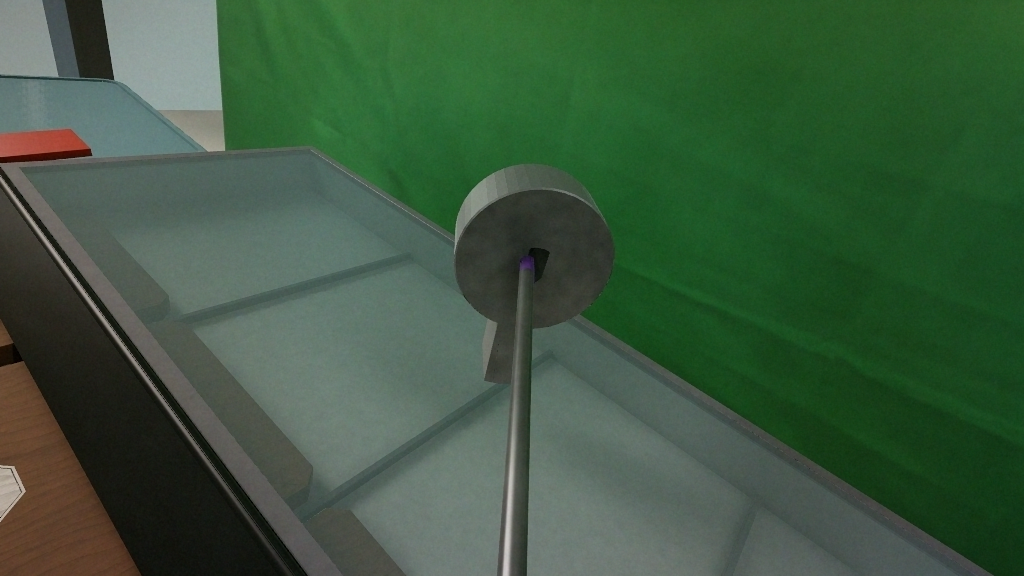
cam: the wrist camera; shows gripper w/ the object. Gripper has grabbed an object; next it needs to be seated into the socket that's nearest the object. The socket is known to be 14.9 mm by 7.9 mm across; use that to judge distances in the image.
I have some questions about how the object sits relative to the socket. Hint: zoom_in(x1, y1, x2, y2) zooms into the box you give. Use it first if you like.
zoom_in(460, 240, 580, 360)
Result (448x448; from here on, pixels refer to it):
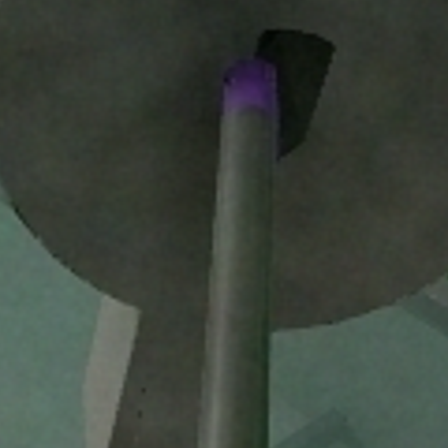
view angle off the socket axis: 30 degrees
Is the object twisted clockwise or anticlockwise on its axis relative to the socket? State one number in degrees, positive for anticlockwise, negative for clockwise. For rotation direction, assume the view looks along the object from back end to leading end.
20
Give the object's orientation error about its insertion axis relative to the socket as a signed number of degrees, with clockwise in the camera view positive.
-20°
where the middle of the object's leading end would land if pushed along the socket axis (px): (251, 95)
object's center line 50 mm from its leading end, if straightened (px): (322, 422)
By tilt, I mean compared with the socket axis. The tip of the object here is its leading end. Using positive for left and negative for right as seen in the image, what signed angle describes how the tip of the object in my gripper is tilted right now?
-7°
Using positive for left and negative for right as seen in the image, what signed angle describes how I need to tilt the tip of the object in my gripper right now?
7°
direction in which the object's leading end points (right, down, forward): [0.05, -0.52, 0.85]
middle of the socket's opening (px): (281, 94)
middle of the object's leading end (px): (254, 106)
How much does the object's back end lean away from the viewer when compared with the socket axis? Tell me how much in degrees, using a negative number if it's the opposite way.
-3
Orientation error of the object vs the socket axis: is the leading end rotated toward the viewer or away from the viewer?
away
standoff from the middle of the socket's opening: 2 mm
